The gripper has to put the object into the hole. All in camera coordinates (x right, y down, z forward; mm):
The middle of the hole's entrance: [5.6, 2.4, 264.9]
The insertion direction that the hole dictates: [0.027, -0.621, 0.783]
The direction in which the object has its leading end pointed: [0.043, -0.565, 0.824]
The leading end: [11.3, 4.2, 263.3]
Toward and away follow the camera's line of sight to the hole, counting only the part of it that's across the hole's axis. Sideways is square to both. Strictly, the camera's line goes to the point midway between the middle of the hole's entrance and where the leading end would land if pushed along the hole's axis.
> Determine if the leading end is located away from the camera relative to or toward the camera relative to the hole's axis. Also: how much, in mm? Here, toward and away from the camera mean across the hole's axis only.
Away, 1 mm

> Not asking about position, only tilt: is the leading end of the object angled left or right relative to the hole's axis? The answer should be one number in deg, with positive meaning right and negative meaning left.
1

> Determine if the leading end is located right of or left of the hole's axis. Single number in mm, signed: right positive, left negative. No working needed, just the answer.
6

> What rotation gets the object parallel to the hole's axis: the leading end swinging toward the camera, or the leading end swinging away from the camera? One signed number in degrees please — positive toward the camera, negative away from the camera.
4
